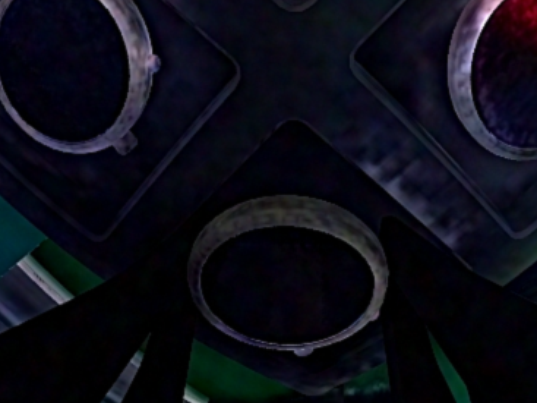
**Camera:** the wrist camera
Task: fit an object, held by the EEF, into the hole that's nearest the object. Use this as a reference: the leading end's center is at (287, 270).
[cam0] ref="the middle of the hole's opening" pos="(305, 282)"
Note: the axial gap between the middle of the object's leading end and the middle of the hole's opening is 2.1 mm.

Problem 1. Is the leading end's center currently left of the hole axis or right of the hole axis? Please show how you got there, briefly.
Leading end at (287, 270), hole at (305, 282)
Gap along the axis ≈ 2.1 mm
Pushed straight in, it lands at (288, 265)
Its miss has a component of 17.8 px left
Scale that way ≈ 4.13 px/mm
Offset = 17.8 / 4.13 = 4.3 mm
Answer: Left

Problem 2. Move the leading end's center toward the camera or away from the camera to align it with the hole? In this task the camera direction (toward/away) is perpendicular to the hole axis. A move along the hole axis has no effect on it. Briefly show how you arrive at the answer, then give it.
Leading end at (287, 270), hole at (305, 282)
Gap along the axis ≈ 2.1 mm
Pushed straight in, it lands at (288, 265)
Its miss has a component of 16.4 px toward the camera
Scale that way ≈ 2.9 px/mm
Offset = 16.4 / 2.9 = 5.7 mm
Answer: Away
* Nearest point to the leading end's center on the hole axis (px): (305, 287)
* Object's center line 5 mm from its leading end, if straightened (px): (286, 285)
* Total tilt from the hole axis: 1°
